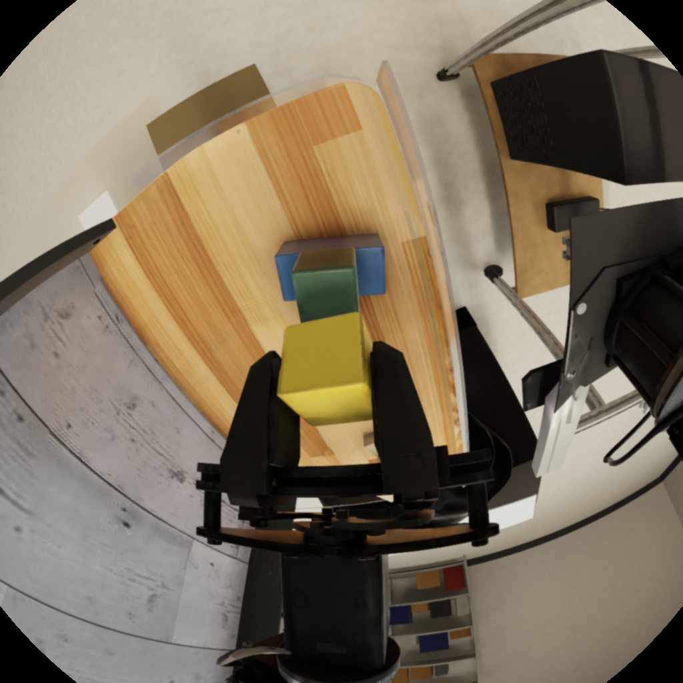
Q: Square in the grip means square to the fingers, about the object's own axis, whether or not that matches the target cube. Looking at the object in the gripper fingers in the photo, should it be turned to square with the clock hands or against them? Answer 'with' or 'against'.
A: with
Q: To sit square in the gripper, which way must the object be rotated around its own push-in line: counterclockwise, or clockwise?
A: It must be rotated clockwise, by 6 degrees.
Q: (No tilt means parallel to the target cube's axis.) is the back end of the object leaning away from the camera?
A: yes
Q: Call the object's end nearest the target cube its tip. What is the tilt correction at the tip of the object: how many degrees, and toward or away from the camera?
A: 18° away from the camera
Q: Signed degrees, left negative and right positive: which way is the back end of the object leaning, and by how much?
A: +4°
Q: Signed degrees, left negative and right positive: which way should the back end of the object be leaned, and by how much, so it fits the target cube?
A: -4°
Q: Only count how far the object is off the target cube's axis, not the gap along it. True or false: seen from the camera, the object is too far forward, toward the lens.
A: False
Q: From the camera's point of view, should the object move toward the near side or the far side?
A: Toward the near side.
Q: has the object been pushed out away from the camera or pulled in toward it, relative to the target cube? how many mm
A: pushed out away from the camera, 3.7 mm
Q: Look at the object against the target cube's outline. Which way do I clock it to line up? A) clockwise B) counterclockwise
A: A
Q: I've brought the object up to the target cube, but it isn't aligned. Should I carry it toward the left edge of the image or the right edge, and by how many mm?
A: The left edge, 4.9 mm
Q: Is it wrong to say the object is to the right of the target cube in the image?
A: No
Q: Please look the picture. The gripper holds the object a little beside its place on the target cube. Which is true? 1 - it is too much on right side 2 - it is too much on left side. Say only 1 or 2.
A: 1
